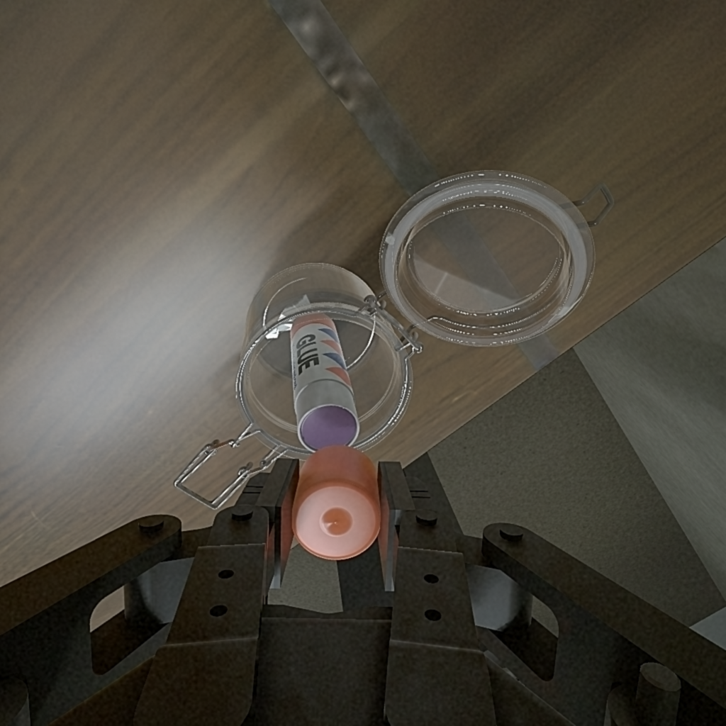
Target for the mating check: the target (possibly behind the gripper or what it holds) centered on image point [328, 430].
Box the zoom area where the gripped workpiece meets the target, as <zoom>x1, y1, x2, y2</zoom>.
<zoom>240, 380, 450, 590</zoom>
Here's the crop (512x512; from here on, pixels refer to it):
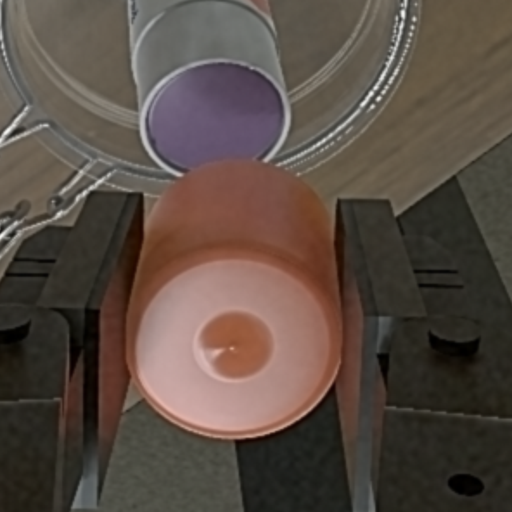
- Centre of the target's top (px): [216, 122]
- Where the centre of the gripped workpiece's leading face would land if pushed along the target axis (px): [218, 121]
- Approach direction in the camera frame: [-0.16, -0.46, 0.87]
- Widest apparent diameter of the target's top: 153 px
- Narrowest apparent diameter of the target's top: 123 px
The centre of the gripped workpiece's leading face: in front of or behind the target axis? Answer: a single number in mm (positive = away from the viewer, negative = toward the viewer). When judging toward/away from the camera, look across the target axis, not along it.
-0.1
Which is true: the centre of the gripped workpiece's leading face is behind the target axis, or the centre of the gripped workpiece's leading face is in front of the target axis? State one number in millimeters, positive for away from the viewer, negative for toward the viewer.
-0.1
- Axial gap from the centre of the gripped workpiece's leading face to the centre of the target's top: 30.5 mm
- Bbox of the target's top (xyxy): [139, 58, 291, 182]
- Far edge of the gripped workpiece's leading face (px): [250, 333]
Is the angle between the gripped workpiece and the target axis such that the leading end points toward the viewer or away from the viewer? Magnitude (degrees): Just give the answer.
Away, 15 deg
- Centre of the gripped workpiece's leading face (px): [239, 247]
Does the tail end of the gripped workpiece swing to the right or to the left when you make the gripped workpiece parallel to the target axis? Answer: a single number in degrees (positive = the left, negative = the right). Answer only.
-6
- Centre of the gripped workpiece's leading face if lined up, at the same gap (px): [236, 248]
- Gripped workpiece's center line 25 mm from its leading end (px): [233, 347]
